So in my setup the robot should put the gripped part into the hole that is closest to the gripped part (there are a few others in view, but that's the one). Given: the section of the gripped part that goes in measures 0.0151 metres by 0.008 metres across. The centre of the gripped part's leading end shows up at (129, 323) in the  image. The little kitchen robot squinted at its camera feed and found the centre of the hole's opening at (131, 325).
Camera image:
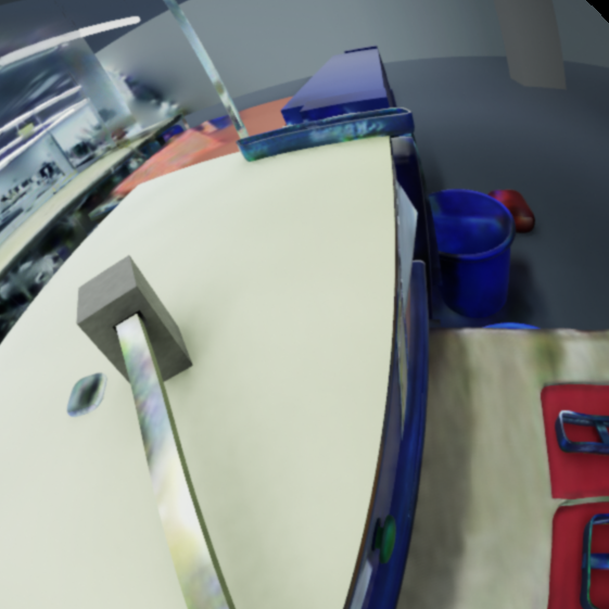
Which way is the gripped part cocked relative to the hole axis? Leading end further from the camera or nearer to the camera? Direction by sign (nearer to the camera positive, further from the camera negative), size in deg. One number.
7
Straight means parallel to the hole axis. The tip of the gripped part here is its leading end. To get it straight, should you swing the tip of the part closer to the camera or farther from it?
farther
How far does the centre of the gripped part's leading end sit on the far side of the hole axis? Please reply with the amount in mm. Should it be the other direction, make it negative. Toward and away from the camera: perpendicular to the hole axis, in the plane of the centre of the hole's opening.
-6
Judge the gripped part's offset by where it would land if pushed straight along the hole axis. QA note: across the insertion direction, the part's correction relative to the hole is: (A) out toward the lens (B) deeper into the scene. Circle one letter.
B
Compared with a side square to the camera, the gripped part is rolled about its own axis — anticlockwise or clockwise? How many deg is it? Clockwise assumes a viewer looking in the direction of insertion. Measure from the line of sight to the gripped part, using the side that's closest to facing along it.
anticlockwise, 17 degrees
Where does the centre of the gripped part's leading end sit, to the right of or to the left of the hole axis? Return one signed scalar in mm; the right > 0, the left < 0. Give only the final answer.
-1
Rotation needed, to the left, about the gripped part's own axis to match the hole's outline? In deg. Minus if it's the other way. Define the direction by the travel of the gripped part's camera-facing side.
2
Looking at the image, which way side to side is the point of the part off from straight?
Left
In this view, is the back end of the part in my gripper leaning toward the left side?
No
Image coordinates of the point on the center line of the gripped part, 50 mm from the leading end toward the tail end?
(146, 380)
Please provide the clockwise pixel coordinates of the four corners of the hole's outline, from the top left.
(112, 326), (139, 310), (150, 325), (123, 341)
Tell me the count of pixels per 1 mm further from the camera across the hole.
1.3
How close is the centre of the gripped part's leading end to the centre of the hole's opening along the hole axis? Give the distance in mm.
7 mm
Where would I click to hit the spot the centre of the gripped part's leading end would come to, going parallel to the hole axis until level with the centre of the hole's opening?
(128, 318)
